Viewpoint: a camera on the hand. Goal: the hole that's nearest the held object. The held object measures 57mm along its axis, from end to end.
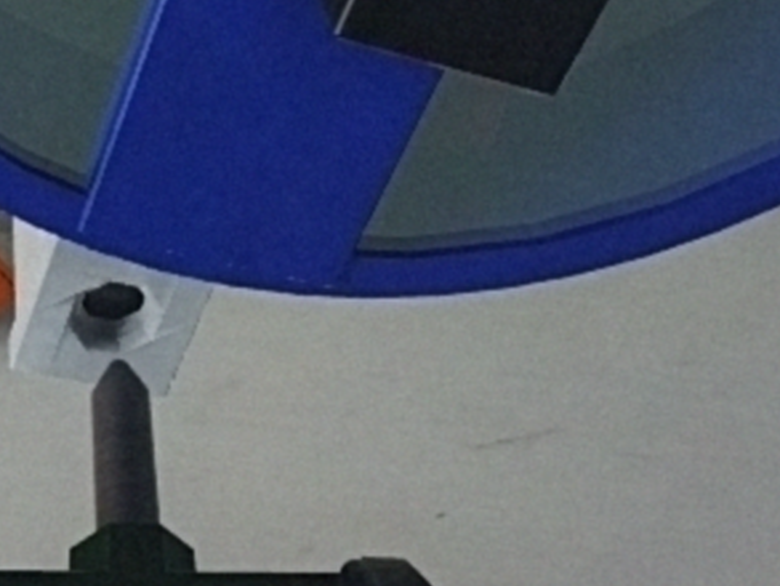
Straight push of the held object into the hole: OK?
Yes. It's lined up and straight, so slide it straight in.
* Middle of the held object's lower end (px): [118, 365]
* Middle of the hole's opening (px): [116, 317]
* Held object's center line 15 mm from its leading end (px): [124, 468]
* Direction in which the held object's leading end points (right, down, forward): [-0.08, -0.64, 0.76]
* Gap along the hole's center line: 7.4 mm
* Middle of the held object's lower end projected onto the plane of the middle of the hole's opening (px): [113, 320]
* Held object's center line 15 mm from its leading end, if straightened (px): [129, 468]
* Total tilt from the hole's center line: 2°
